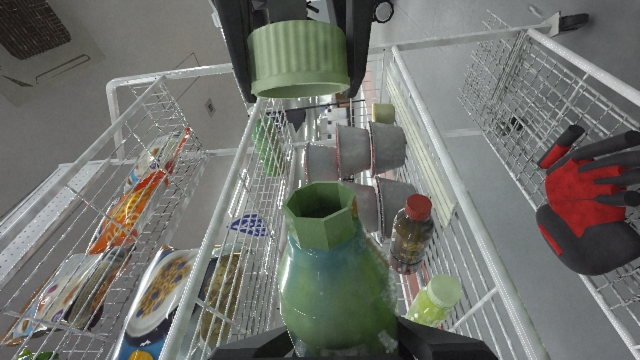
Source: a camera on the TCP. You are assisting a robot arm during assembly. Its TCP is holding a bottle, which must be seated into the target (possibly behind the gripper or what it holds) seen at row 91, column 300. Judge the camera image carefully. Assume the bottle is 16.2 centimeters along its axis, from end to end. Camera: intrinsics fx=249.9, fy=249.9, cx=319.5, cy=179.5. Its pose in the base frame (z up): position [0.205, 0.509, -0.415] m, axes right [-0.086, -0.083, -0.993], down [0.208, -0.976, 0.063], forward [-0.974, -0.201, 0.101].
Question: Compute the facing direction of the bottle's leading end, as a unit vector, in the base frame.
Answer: [0.30, 0.95, 0.06]
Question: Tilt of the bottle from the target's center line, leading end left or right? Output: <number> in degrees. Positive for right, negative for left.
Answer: -5
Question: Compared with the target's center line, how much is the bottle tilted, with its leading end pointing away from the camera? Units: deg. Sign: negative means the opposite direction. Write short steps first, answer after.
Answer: If it were straight, the bottle would be seen about 106° from end-on
It's seen about 123° from end-on
Its back end leans 123 - 106 = 17° away from the camera, so its leading end points toward the camera
=> -17
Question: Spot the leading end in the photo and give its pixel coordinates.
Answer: (318, 198)
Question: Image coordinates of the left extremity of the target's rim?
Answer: (257, 95)
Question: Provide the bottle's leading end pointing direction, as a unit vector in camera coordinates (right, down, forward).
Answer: [-0.16, -0.86, -0.48]
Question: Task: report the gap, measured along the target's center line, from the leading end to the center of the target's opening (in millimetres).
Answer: 36.9
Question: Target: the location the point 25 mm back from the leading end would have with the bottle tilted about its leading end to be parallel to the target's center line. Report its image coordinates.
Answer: (324, 261)
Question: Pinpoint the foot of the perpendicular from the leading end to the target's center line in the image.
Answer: (311, 199)
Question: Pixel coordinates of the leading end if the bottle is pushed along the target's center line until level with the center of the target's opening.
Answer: (308, 90)
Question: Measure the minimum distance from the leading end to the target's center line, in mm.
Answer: 2.5
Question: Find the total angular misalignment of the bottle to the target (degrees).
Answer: 18
